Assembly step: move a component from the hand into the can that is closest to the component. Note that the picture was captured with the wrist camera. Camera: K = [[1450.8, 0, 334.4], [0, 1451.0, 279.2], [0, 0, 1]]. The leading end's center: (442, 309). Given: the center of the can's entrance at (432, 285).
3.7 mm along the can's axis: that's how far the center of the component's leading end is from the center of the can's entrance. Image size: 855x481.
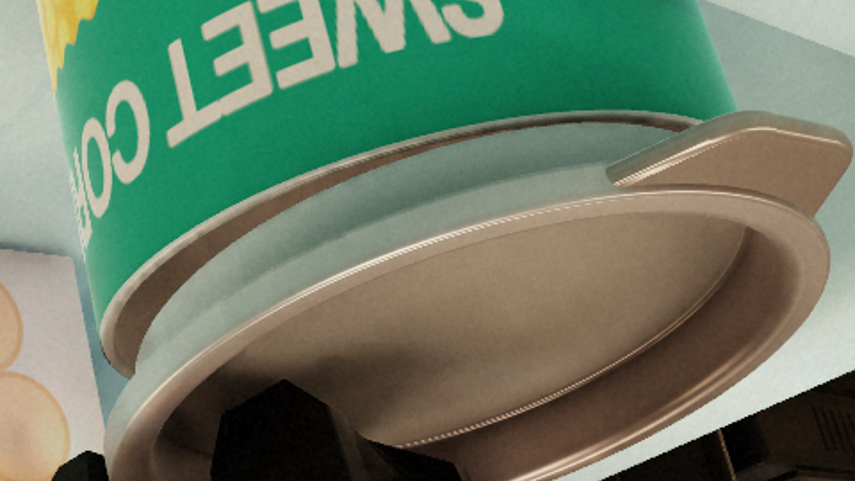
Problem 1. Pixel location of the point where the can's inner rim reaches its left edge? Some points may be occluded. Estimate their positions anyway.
(126, 369)

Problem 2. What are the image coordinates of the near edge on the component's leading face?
(398, 156)

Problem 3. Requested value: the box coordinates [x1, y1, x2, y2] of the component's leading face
[133, 119, 743, 446]

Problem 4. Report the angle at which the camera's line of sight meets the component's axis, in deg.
66 deg

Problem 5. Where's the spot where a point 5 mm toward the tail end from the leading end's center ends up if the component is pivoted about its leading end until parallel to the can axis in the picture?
(457, 362)

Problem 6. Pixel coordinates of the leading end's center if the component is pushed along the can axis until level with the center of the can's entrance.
(432, 270)

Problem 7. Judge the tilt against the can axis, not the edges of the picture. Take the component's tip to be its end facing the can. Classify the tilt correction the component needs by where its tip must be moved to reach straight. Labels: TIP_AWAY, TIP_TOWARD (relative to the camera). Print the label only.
TIP_TOWARD

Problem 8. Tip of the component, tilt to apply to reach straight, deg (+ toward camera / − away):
5°

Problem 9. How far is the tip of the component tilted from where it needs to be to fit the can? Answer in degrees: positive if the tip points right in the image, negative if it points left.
-3°

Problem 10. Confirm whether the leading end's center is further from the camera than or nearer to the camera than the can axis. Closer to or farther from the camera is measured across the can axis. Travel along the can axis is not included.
nearer

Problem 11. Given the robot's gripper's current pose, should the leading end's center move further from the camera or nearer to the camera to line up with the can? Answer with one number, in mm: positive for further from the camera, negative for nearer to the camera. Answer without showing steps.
3.5
